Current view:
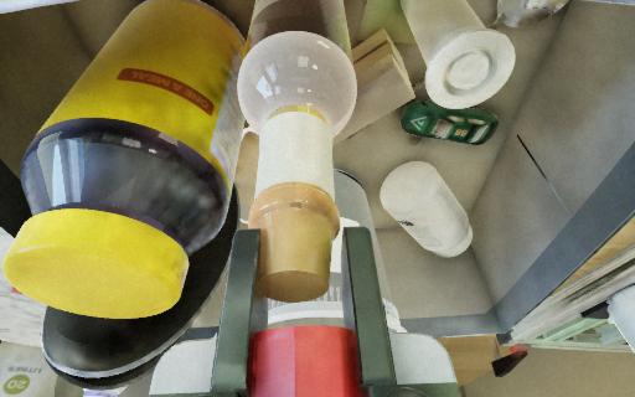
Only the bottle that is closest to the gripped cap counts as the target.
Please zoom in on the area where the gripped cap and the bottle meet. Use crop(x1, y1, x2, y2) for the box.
crop(190, 167, 420, 397)
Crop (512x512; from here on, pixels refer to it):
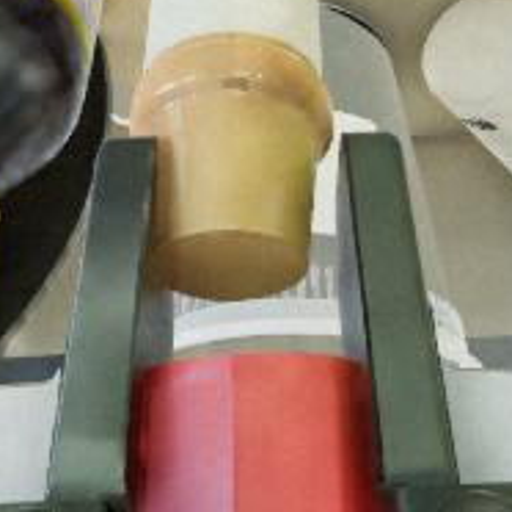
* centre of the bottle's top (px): [229, 269]
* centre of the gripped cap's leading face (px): [254, 374]
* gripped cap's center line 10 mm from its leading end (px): [256, 483]
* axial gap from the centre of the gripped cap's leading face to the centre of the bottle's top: 11.6 mm
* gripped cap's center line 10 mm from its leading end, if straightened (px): [254, 480]
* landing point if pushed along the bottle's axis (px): [255, 270]
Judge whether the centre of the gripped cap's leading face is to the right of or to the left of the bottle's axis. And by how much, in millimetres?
right, 2.9 mm
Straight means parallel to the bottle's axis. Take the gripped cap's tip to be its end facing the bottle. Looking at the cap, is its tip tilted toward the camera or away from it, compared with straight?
toward
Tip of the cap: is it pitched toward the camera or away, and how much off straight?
Toward, 9°
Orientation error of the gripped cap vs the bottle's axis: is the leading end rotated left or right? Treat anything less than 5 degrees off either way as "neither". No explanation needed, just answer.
neither
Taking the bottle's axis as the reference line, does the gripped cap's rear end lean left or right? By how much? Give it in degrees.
right, 1 degree
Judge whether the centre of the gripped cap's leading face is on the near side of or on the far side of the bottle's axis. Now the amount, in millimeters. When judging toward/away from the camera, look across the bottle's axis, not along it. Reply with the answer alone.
far side, 0.3 mm
